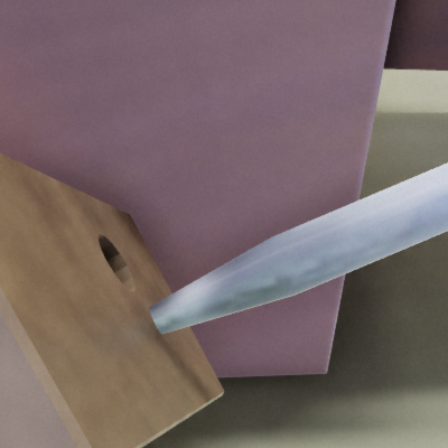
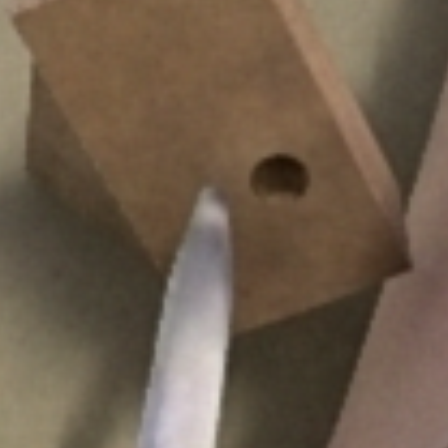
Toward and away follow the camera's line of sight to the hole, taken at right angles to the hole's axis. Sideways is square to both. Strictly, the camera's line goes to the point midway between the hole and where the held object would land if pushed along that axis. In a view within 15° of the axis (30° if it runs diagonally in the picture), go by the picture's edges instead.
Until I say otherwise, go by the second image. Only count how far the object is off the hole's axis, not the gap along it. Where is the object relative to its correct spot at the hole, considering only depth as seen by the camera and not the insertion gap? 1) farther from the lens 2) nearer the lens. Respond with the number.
1
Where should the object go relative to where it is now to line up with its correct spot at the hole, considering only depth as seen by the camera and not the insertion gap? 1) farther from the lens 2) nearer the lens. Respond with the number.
2
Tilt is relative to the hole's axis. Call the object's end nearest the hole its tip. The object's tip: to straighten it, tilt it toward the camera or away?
Away, by 7°.
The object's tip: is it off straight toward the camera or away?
Toward, by 7°.
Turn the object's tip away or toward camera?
away
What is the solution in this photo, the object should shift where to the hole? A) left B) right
B
